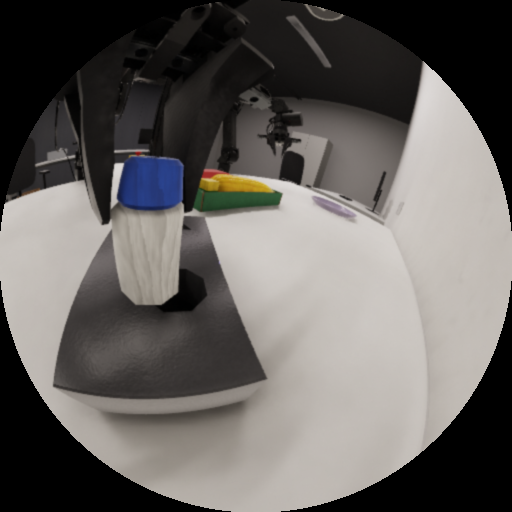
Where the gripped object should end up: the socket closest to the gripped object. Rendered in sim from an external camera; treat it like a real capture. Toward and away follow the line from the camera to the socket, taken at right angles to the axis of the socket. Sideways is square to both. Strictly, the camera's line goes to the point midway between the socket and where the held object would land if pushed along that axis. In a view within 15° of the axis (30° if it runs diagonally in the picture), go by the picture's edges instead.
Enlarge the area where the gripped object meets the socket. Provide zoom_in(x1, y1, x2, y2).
zoom_in(10, 110, 310, 410)
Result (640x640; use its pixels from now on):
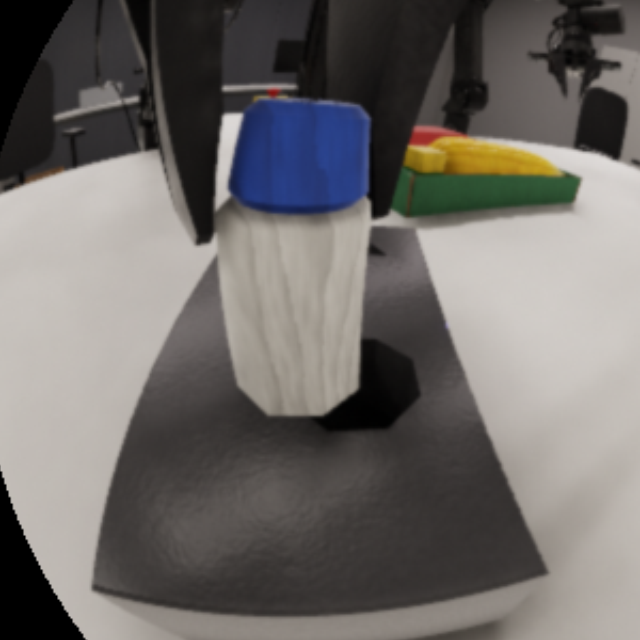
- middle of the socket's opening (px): [354, 379]
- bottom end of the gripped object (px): [299, 376]
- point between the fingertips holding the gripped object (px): [290, 236]
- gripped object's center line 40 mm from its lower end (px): [302, 144]
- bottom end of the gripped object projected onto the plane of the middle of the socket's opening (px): [305, 408]
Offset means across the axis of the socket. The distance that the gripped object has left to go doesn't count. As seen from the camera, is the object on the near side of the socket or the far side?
near
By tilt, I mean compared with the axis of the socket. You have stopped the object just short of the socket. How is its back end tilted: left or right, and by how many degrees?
Right, 3°
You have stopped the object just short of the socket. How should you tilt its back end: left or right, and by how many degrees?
Left, 3°
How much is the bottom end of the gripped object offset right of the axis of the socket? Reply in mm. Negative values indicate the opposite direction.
-11
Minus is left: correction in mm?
11 mm
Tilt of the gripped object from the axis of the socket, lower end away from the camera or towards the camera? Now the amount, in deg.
towards, 1 deg
